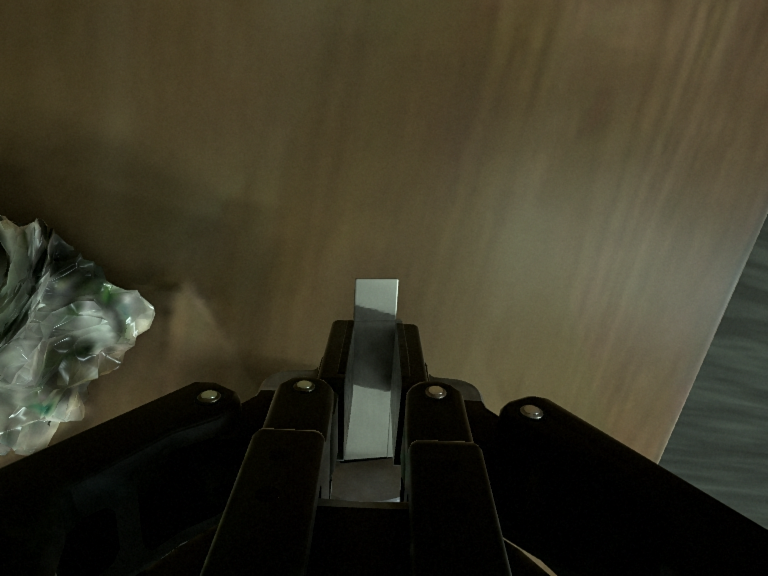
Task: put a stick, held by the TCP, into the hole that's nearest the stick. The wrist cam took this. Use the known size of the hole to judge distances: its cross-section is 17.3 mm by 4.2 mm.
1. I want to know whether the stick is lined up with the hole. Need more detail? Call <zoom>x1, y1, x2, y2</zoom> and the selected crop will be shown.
<zoom>230, 300, 470, 540</zoom>
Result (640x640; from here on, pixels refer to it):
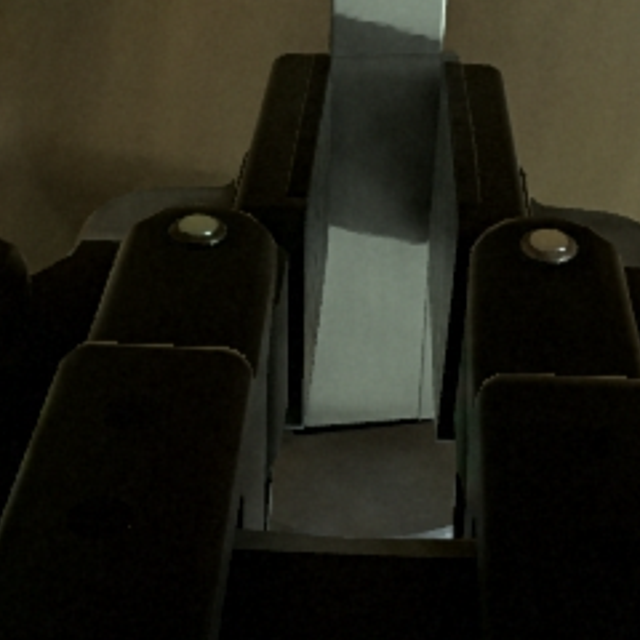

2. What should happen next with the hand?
Swing the stick's back end 3 degrees towards the camera, pivoting on its leading end. Move the stick 5 mm away from the camera. Then guide it straight in.

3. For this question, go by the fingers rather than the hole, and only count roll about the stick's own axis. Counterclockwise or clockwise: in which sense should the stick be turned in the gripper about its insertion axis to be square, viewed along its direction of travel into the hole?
Clockwise

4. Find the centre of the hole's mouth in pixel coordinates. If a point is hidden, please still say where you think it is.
[363, 417]

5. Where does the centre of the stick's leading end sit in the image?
[366, 418]

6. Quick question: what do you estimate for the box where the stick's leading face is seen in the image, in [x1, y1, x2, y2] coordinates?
[298, 407, 434, 428]

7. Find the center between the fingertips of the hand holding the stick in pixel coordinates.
[383, 142]

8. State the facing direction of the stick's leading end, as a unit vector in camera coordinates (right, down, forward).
[-0.06, 0.96, 0.27]

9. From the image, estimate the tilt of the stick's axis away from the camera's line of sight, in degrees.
58

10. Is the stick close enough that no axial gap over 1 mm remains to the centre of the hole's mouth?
No

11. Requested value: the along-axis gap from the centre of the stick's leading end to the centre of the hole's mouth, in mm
3

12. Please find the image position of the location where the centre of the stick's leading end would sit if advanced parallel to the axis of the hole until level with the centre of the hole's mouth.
[365, 442]
